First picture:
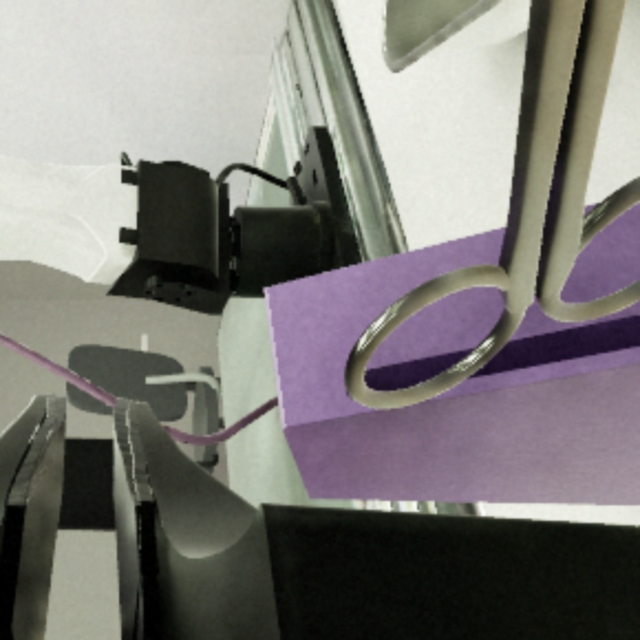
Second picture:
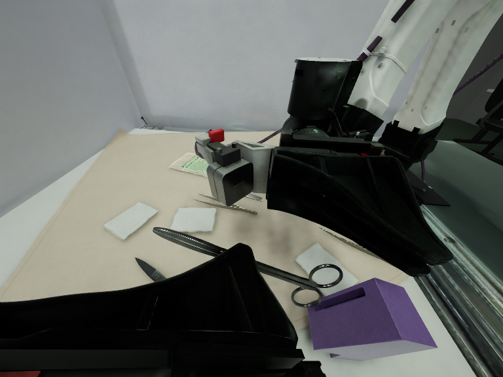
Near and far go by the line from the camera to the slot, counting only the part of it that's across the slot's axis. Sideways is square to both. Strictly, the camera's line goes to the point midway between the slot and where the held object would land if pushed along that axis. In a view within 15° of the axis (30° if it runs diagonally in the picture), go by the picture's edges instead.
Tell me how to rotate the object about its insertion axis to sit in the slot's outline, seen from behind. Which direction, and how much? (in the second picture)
Clockwise, 18 degrees
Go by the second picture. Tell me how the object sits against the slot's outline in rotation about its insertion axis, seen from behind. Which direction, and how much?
Counterclockwise, 18 degrees
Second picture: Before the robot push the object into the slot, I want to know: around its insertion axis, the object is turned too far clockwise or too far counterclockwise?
Too far counterclockwise
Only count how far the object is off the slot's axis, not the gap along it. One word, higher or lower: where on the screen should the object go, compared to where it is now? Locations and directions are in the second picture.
lower
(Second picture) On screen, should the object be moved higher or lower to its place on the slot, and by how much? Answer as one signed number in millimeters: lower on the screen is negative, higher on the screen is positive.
-5.4 mm
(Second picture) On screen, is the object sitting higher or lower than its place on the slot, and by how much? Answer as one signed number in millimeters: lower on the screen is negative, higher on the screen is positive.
+5.4 mm
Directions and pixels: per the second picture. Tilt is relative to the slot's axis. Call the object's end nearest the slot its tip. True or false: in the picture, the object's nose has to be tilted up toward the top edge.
True
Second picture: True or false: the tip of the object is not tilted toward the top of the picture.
True
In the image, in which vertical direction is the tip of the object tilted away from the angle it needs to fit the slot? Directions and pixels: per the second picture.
Down
